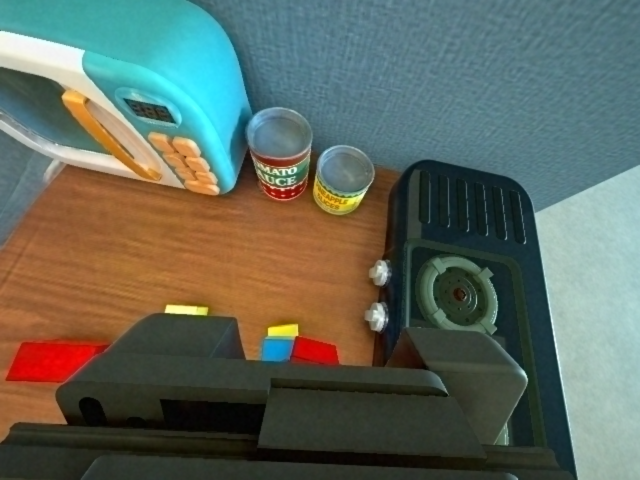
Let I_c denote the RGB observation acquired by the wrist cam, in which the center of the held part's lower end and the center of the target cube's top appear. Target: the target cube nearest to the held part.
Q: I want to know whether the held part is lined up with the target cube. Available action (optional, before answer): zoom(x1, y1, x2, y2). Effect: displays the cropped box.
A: zoom(180, 250, 370, 440)
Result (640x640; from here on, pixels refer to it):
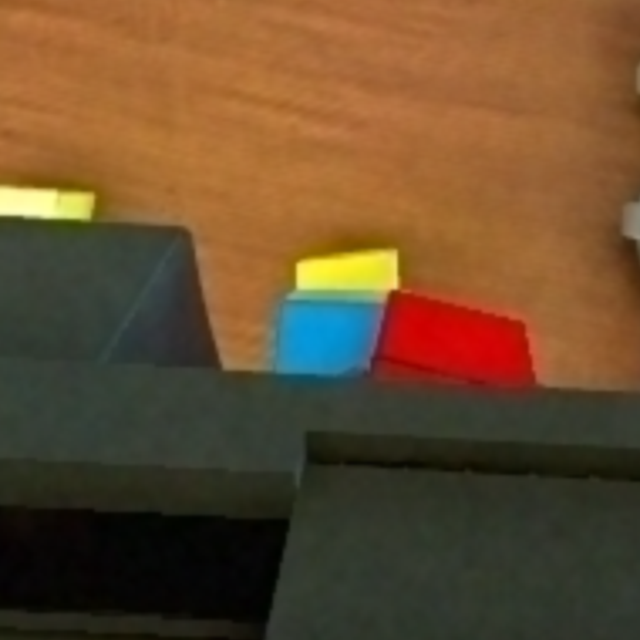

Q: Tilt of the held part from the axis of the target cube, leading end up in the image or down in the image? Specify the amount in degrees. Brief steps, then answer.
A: Leading end at (440, 377)
10 mm back along its center line: (439, 402)
If it were straight, that would be at (444, 387)
The difference has a component of 15.6 px down in the image
At about 5.9 px/mm, that's 15.6 / 5.9 = 2.6 mm
Its tail end leans asin(2.6 / 10) = 15° that way, so its leading end points up in the image
Answer: 15 degrees up

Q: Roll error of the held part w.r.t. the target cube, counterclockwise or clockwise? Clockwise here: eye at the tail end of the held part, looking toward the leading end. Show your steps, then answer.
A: Across its leading end, its midline runs from (370, 359) to (509, 395)
Matched to the target cube, that would run from (368, 374) to (512, 380)
So it's rolled about 12° clockwise
Answer: Clockwise

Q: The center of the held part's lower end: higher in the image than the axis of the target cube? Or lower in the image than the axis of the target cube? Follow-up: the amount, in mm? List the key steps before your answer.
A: Leading end at (440, 377), target cube at (342, 376)
Gap along the axis ≈ 5.1 mm
Pushed straight on, it lands at (438, 372)
Its miss has a component of 2.2 px up in the image
Scale that way ≈ 5.36 px/mm
Offset = 2.2 / 5.36 = 0.4 mm
Answer: 0.4 mm higher
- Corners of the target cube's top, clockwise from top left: (278, 299), (417, 302), (409, 457), (262, 457)
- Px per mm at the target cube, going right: 4.9
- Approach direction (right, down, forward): [-0.11, 0.31, 0.94]
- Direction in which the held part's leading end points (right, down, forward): [-0.03, 0.05, 1.00]
